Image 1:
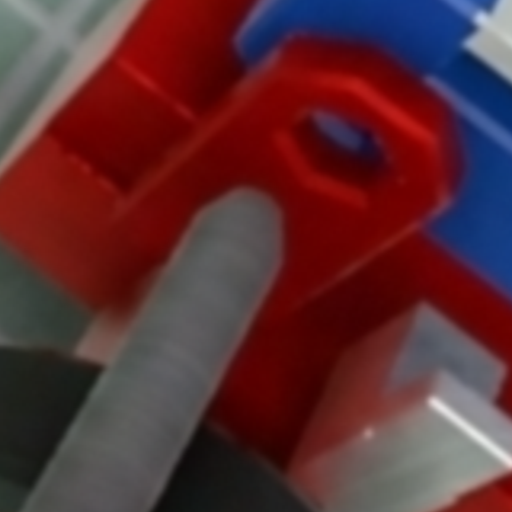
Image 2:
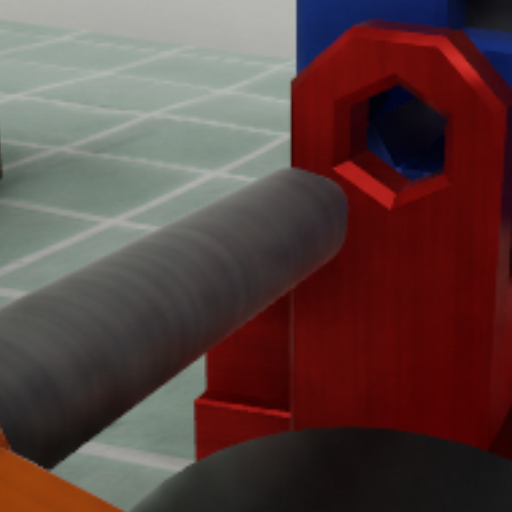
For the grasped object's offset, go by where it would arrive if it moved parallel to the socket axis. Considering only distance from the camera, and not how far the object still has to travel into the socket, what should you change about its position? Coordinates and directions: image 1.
Move it closer to the camera

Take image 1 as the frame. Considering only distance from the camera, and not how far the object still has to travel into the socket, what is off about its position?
It is too far from the camera

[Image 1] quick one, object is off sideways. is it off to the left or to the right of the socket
to the left
